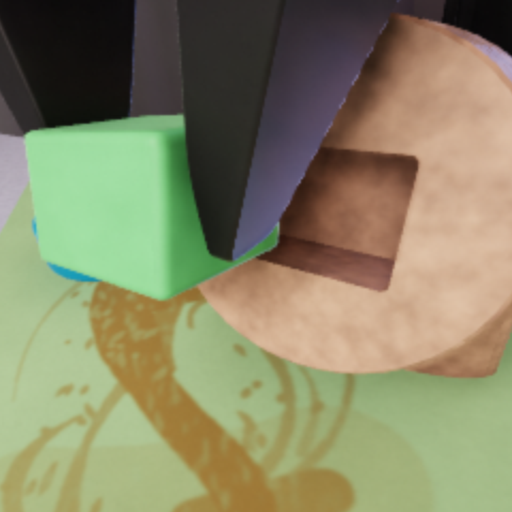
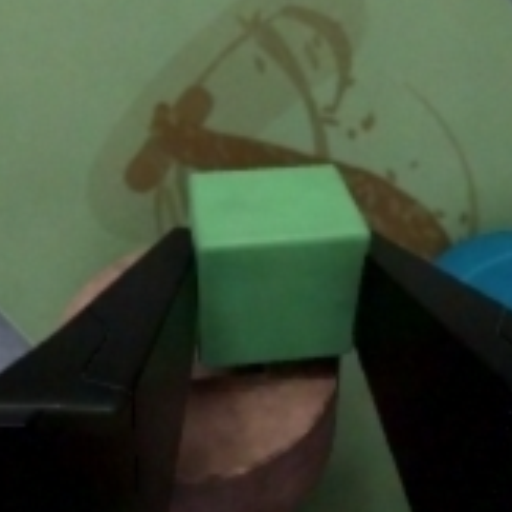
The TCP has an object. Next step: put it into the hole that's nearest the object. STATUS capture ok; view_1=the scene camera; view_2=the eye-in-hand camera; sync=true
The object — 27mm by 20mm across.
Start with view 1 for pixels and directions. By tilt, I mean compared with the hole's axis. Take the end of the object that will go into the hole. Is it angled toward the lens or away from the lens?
Toward the lens
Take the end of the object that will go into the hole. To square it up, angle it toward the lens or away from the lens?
Away from the lens
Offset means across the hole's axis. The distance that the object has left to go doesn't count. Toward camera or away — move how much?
10.1 mm toward the camera.
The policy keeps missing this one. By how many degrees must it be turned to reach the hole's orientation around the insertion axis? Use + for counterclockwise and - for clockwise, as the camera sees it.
-4°
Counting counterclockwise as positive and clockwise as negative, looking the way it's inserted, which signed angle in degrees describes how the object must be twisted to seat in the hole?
-4°
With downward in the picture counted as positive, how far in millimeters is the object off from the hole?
-11.0 mm
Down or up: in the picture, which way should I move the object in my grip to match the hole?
down
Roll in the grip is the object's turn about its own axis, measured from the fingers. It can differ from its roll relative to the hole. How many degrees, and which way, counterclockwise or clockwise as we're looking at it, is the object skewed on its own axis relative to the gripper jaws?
6 degrees counterclockwise
